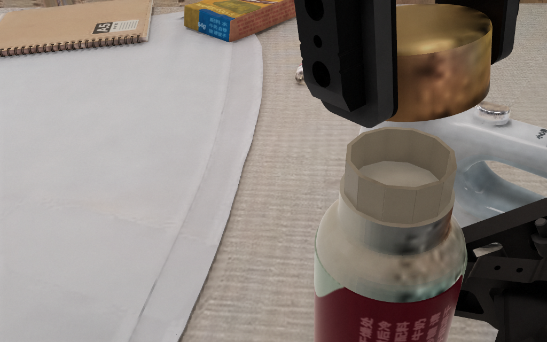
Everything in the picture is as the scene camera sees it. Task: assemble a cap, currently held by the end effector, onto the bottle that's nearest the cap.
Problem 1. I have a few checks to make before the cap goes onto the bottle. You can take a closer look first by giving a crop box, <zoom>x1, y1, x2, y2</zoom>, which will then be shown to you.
<zoom>250, 0, 530, 280</zoom>
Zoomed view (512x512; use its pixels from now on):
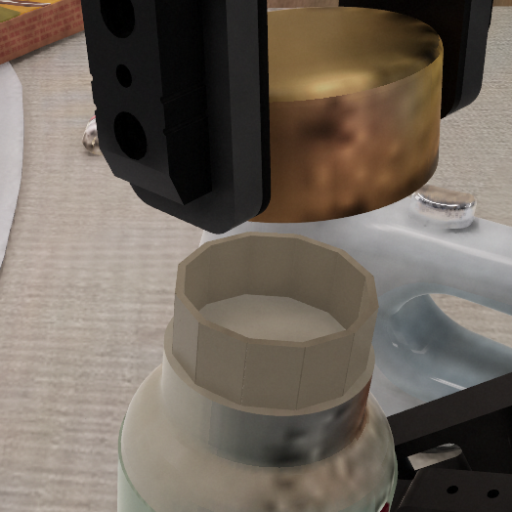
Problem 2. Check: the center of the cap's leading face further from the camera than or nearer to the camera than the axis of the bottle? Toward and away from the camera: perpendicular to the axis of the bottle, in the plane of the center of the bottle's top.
Nearer
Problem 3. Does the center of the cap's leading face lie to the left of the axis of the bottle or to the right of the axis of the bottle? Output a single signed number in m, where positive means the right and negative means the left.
0.0009
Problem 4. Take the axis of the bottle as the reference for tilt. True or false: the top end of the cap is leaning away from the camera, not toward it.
True
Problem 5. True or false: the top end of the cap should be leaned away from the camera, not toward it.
False
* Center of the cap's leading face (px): (295, 163)
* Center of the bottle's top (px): (275, 284)
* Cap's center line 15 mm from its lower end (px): (293, 68)
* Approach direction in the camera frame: [0.05, 0.80, 0.60]
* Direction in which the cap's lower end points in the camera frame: [0.15, 0.85, 0.51]
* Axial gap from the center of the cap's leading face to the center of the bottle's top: 0.0260 m
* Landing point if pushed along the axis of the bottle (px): (279, 300)
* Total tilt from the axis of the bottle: 8.0°
